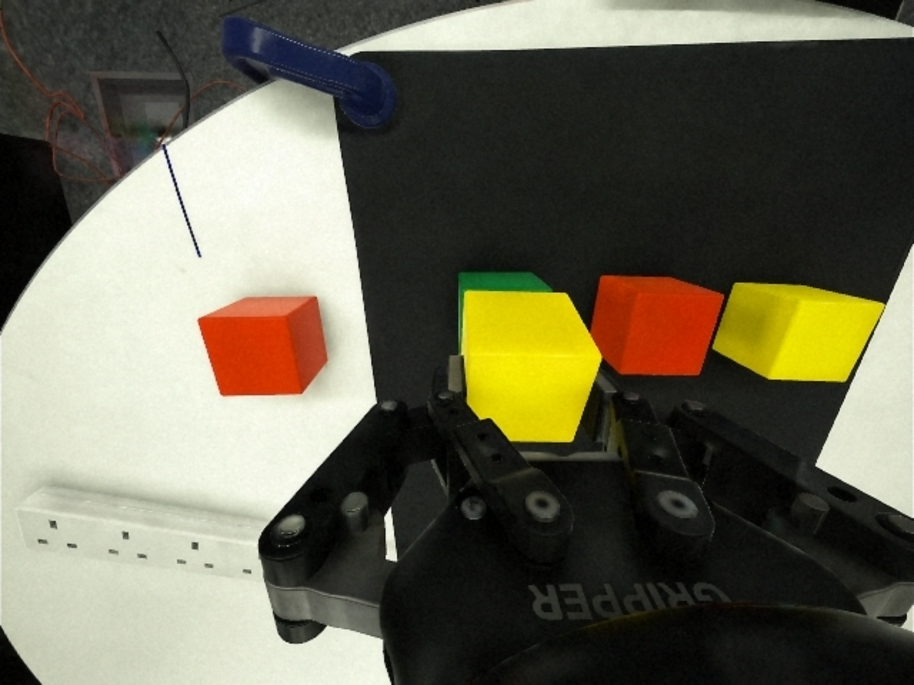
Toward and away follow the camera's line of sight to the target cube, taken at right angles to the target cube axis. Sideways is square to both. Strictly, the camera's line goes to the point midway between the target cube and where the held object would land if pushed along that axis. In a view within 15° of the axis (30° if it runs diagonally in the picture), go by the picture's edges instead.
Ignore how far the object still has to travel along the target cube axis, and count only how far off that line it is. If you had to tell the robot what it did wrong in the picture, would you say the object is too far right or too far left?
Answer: I'd say it's too far right.
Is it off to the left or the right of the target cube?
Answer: right
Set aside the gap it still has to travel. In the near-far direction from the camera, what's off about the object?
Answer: It's too near the camera.
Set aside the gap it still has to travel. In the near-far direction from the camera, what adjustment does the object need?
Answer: Move it farther from the camera.
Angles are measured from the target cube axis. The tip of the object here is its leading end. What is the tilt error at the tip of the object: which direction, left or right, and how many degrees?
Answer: Right, 7°
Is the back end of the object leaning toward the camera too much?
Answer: No
